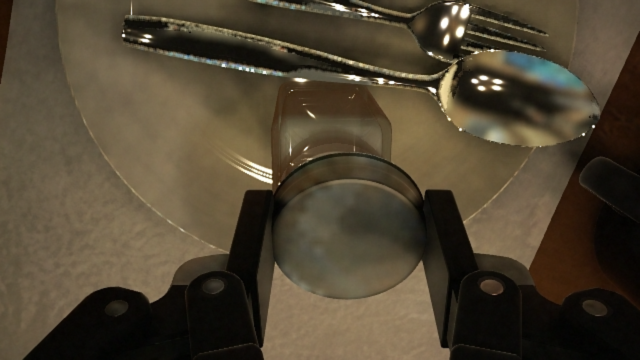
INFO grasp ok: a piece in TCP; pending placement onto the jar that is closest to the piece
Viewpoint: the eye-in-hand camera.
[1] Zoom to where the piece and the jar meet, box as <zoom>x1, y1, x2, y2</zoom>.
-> <zoom>200, 70, 490, 360</zoom>
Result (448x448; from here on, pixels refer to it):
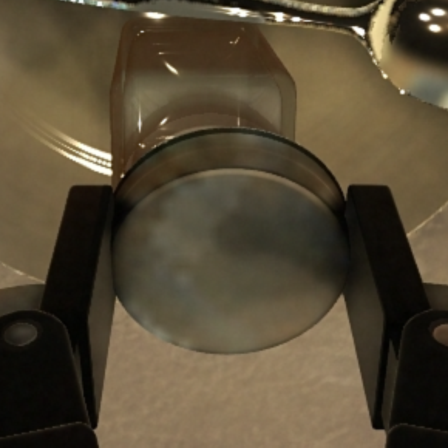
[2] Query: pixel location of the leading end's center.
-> [226, 228]
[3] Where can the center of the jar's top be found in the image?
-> [209, 202]
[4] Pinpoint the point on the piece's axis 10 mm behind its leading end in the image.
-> [228, 263]
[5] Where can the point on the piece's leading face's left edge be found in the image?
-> [108, 244]
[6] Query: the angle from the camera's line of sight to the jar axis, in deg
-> 20 degrees
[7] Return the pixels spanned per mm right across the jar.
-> 4.9
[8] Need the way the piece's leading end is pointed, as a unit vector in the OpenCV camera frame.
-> [0.00, -0.55, 0.84]
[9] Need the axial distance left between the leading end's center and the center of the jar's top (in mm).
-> 21 mm
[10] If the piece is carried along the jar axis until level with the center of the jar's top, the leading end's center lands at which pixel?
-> [219, 191]
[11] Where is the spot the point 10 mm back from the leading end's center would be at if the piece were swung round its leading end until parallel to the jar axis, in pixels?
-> [231, 250]
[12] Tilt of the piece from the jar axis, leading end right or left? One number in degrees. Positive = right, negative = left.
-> 5
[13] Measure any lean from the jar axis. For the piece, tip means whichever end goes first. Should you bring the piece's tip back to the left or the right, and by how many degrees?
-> The left, 5°
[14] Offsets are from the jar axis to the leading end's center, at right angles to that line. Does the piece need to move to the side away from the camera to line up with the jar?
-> Yes
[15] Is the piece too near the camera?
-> Yes
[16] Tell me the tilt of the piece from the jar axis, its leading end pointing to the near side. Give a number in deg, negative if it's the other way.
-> 15
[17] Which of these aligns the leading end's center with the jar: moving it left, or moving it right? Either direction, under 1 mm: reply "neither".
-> left
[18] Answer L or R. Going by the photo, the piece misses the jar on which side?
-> R
